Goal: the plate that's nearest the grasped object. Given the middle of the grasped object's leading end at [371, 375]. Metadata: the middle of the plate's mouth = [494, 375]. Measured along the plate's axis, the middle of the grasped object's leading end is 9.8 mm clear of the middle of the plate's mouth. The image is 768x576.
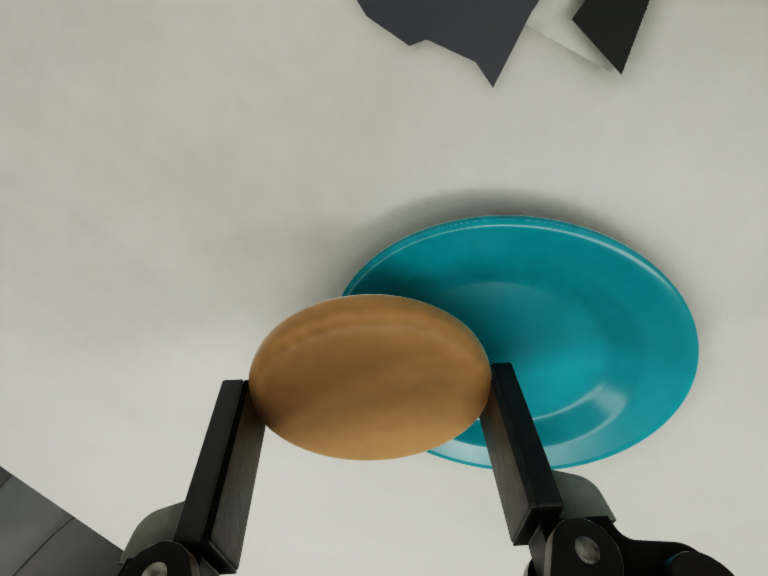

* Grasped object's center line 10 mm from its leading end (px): [371, 405]
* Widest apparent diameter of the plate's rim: 332 px
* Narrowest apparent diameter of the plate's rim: 224 px
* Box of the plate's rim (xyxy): [348, 238, 679, 463]
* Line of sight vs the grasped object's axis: 52°
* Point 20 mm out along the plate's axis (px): [494, 433]
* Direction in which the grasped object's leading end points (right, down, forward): [-0.03, -0.63, 0.77]
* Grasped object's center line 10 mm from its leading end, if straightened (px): [362, 403]

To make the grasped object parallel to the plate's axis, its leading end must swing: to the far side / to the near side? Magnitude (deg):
3° to the far side

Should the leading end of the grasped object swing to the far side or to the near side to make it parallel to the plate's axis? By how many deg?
3° to the far side

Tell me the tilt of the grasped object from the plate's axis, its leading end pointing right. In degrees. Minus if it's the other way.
-15

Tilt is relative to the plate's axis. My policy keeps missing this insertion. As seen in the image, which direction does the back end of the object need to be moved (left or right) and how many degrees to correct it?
Left, 15 degrees
